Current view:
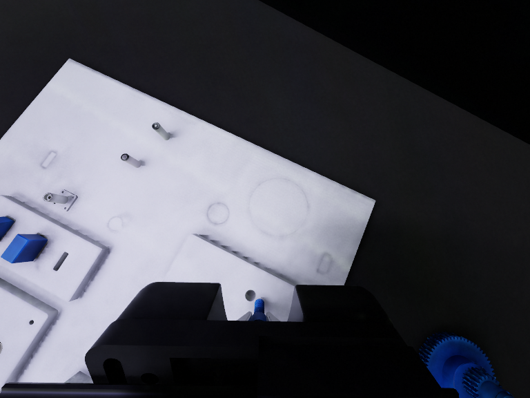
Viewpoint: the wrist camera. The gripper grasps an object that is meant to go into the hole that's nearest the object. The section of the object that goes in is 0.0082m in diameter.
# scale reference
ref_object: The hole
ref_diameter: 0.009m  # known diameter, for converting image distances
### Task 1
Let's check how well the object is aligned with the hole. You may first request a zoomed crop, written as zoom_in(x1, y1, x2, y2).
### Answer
zoom_in(200, 250, 300, 350)
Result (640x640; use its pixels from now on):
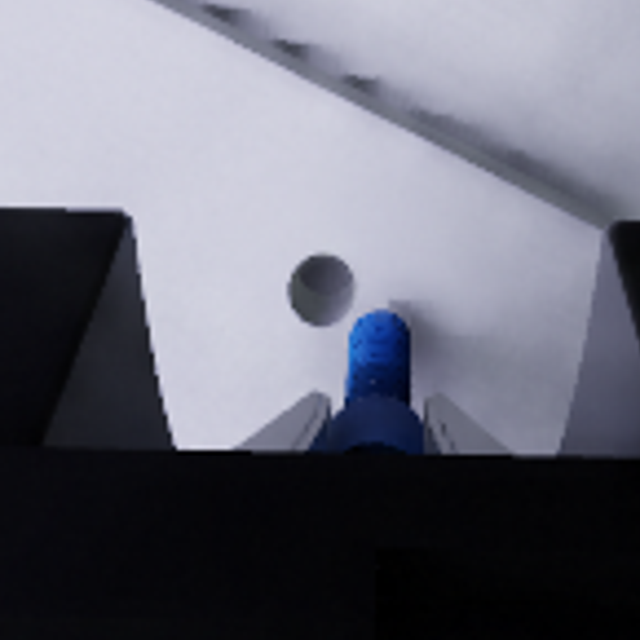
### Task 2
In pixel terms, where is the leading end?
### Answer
[379, 336]
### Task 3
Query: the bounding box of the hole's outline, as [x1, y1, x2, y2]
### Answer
[289, 255, 355, 326]
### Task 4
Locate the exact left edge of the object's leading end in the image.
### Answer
[348, 334]
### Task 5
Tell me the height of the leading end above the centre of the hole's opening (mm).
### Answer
3.9
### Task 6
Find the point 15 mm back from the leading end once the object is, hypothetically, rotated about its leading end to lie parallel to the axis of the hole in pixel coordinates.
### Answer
[379, 379]
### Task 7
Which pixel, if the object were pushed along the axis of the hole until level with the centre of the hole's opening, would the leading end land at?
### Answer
[379, 326]
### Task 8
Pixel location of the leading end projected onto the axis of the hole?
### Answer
[321, 299]
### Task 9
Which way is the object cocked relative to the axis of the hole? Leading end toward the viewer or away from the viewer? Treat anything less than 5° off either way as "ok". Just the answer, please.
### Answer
Toward
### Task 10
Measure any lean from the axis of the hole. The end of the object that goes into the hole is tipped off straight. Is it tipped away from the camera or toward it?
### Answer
toward
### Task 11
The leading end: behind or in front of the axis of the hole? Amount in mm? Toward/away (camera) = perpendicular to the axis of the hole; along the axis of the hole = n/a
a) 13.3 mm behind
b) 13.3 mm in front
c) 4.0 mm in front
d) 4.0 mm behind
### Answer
d
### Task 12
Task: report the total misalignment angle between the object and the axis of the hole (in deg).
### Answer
16
